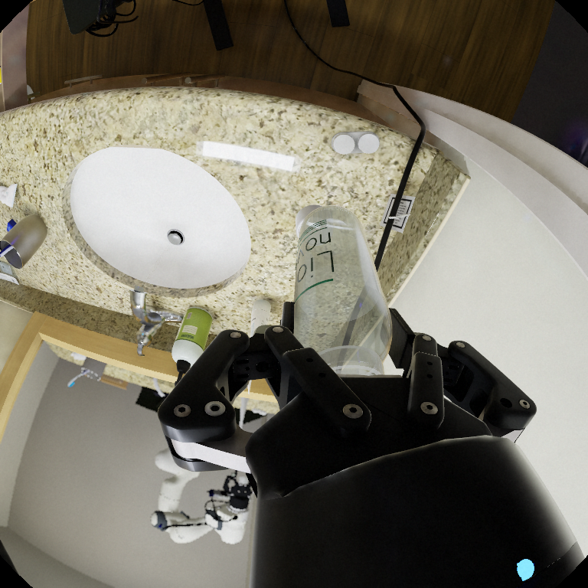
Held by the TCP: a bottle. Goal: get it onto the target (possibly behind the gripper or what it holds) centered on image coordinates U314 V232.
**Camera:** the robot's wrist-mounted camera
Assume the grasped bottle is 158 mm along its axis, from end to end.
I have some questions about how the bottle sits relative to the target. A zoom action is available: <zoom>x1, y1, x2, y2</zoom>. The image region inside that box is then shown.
<zoom>250, 170, 420, 340</zoom>
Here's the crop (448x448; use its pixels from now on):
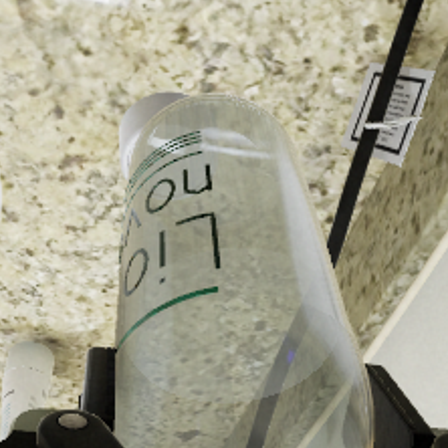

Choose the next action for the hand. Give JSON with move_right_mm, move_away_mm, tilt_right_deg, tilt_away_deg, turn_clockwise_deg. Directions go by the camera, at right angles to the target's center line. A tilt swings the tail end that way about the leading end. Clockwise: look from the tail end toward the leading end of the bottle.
{"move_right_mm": -14.9, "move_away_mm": 3.3, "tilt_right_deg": -1, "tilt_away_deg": 2, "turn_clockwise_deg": 0}
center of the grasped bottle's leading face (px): (213, 163)
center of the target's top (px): (169, 164)
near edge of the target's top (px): (166, 122)
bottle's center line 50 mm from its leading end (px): (224, 257)
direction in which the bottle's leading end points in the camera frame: [0.04, -0.71, 0.71]
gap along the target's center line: 5.8 mm
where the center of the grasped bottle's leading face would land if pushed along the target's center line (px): (212, 154)
